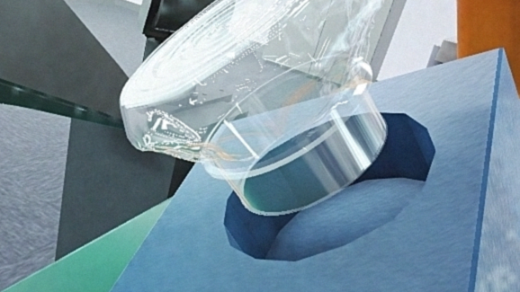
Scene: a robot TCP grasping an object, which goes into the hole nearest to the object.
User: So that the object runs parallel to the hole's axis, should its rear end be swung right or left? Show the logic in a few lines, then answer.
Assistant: Leading end at (308, 158)
30 mm back along its center line: (248, 65)
If it were straight, that would be at (254, 62)
The difference has a component of 7.0 px left
At about 4.31 px/mm, that's 7.0 / 4.31 = 1.6 mm
Its rear end leans asin(1.6 / 30) = 3° that way, so its leading end points right
Answer: Right

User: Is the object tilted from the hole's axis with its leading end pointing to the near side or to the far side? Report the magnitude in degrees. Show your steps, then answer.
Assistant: If it were straight, the object would be seen about 60° from end-on
It's seen about 61° from end-on
Its rear end leans 61 - 60 = 1° to the far side, so its leading end points to the near side
Answer: Near side, 1°

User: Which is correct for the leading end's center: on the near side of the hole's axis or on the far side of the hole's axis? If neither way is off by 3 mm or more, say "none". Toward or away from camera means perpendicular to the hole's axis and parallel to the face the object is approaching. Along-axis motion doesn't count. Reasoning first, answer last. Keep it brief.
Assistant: Leading end at (308, 158), hole at (318, 179)
Gap along the axis ≈ 7.1 mm
Pushed straight in, it lands at (319, 178)
Its miss has a component of 0.1 px to the far side
Scale that way ≈ 2.01 px/mm
Offset = 0.1 / 2.01 = 0.0 mm
Answer: none

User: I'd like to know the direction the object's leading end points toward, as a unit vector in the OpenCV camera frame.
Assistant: [0.57, 0.72, 0.39]

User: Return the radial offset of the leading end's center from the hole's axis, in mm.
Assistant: 0.2 mm
